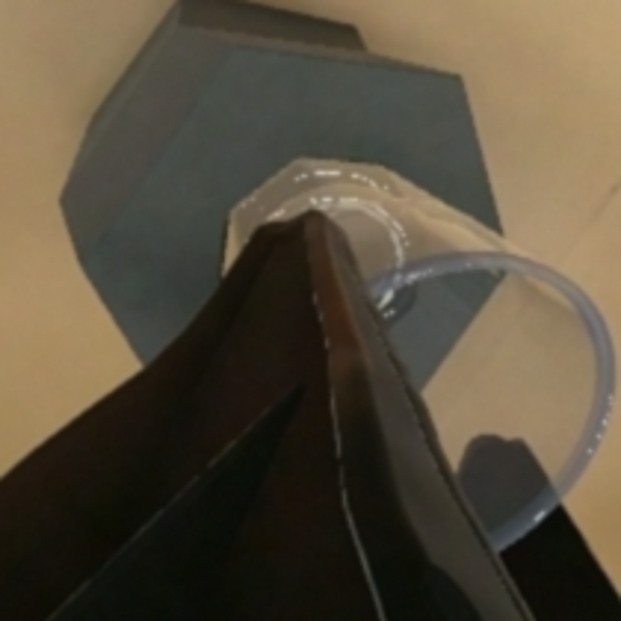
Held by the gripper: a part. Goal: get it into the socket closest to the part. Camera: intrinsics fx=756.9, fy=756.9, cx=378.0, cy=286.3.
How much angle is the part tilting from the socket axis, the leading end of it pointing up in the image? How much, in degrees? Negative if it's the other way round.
+4
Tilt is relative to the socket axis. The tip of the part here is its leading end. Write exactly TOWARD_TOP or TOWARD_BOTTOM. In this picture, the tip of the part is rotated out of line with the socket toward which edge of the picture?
TOWARD_TOP
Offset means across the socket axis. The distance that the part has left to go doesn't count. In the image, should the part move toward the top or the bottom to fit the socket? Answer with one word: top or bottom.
bottom
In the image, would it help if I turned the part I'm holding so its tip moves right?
No
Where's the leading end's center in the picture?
[321, 251]
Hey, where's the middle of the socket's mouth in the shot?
[327, 267]
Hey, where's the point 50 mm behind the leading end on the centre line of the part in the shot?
[394, 364]
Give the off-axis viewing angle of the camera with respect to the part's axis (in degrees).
29°
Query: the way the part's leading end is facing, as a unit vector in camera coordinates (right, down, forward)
[-0.33, -0.45, 0.83]
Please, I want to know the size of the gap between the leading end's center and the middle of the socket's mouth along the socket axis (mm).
7.2 mm
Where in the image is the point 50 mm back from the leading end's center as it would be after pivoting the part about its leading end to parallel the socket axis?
[424, 340]
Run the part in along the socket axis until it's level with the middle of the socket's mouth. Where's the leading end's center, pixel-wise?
[310, 242]
